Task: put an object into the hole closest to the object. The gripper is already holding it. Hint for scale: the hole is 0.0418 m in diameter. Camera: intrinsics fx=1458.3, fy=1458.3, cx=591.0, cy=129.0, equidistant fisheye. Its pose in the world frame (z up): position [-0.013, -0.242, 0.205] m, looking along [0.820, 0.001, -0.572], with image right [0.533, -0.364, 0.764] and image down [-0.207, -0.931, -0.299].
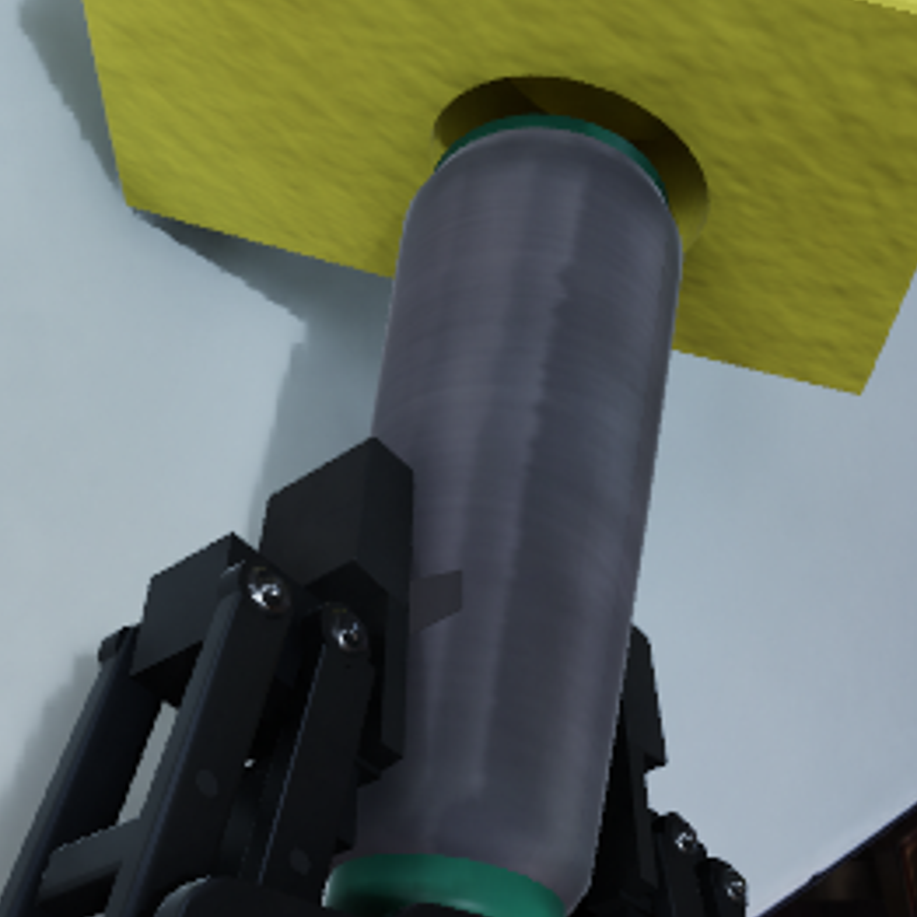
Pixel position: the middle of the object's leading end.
(548, 210)
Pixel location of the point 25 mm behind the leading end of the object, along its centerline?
(529, 338)
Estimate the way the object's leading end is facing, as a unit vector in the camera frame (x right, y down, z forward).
[0.08, -0.62, 0.78]
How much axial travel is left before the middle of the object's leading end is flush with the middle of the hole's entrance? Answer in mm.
6.1 mm
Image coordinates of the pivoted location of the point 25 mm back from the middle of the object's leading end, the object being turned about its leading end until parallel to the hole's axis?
(499, 350)
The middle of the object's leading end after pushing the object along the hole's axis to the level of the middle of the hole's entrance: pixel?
(558, 179)
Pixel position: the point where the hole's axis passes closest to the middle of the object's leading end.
(556, 213)
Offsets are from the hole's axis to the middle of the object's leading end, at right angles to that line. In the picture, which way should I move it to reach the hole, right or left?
right
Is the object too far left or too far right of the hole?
left
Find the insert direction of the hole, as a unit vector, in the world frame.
[0.83, 0.56, 0.00]
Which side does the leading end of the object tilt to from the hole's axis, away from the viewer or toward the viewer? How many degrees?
10° away
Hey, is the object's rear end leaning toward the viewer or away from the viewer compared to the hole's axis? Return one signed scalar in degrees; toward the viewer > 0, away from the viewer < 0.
10
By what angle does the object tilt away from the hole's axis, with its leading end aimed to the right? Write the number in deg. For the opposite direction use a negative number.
-7
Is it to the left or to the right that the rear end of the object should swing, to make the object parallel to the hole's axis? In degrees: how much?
7° left
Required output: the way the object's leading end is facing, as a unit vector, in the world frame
[0.81, 0.55, -0.21]
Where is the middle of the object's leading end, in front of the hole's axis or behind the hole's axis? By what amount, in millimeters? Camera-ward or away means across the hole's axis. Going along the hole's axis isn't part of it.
0.1 mm in front
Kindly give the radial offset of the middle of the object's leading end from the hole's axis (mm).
1.2
